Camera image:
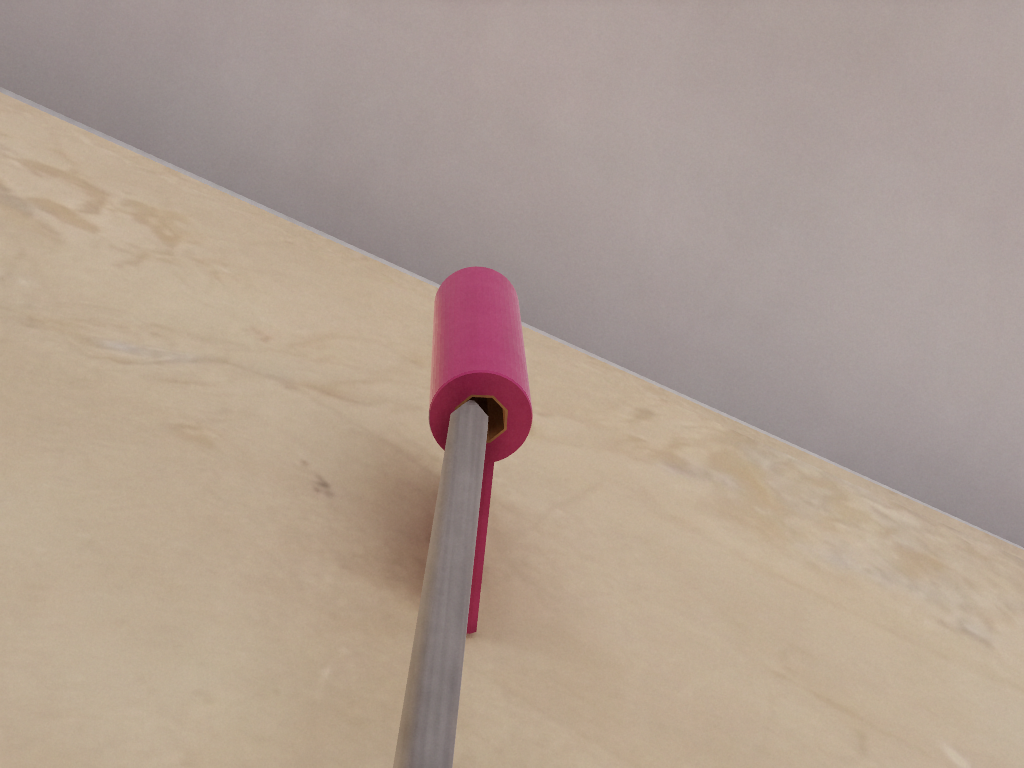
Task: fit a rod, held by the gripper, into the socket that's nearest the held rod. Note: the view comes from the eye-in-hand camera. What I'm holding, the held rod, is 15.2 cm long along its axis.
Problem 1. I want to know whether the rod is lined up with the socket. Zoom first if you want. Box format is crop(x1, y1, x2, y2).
crop(380, 340, 560, 520)
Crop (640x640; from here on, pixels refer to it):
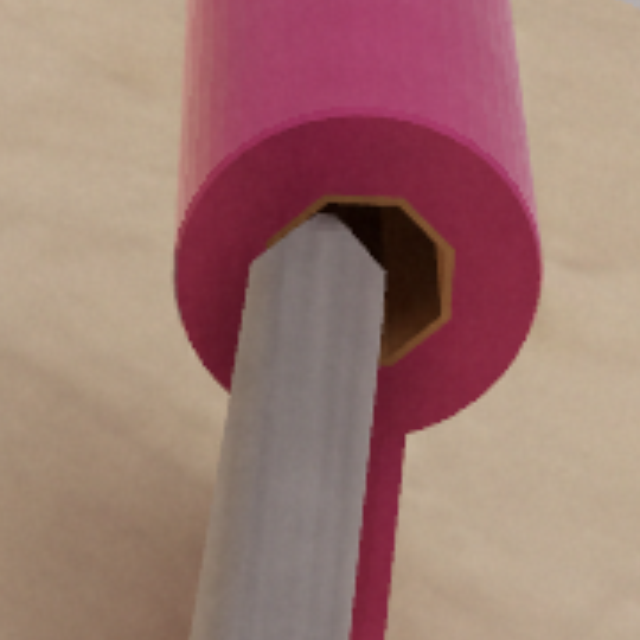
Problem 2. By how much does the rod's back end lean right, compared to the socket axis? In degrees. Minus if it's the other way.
-4
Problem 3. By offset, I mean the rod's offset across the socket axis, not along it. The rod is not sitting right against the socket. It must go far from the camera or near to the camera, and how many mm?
Far from the camera, by 4 mm.
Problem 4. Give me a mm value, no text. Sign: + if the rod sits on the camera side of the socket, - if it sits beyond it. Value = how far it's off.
4
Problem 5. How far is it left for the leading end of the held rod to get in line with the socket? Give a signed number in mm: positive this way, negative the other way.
-1
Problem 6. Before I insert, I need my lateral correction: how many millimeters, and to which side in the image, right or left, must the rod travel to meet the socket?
1 mm, right
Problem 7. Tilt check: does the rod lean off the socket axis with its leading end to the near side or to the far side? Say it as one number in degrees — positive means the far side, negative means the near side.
-2
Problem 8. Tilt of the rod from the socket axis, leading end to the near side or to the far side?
Near side
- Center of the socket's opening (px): (358, 280)
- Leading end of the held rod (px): (325, 228)
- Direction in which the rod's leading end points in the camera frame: [0.03, -0.46, 0.89]
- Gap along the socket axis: 3 mm
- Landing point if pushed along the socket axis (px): (324, 197)
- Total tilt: 5°
